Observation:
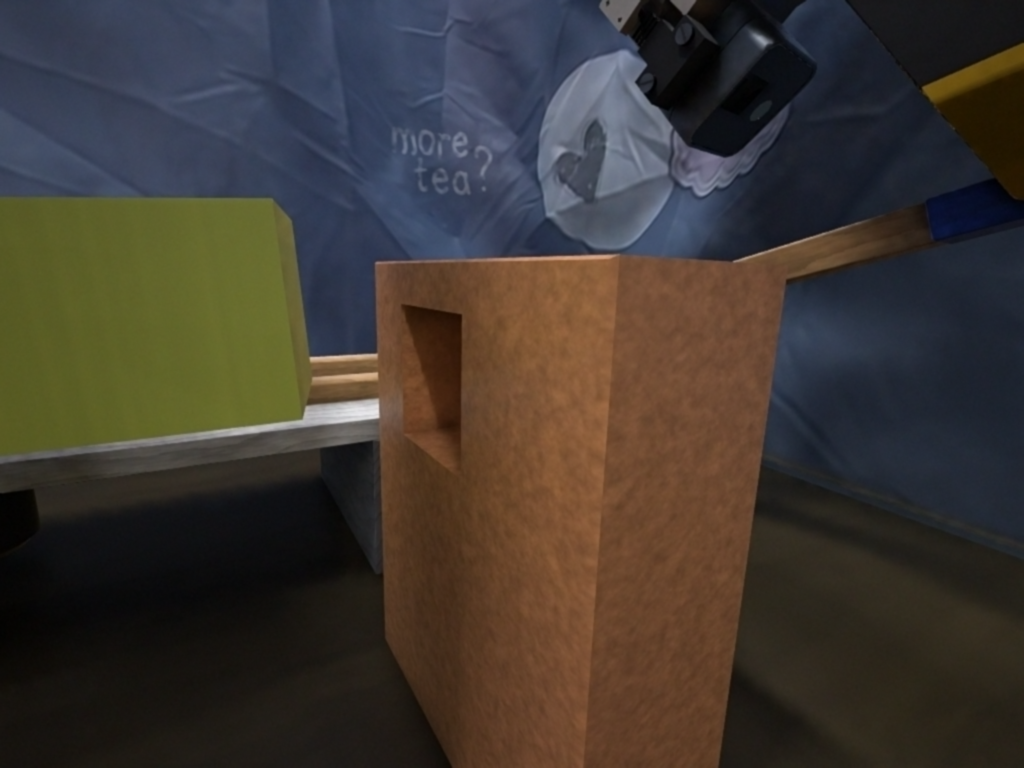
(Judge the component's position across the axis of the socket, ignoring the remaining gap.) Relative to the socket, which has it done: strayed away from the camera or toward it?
toward

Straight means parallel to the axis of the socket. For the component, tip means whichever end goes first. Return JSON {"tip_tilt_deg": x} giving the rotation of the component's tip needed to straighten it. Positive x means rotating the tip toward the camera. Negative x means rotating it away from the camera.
{"tip_tilt_deg": -14}

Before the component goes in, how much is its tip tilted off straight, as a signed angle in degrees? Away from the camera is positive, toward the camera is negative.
-14°

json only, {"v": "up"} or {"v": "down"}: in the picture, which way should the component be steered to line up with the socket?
{"v": "down"}

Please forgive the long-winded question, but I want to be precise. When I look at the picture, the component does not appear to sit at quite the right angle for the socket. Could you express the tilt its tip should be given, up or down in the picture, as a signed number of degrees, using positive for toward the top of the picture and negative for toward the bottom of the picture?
-2°

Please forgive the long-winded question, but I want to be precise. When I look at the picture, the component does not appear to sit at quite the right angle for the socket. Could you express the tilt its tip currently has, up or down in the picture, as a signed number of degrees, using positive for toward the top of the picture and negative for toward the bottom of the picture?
+2°
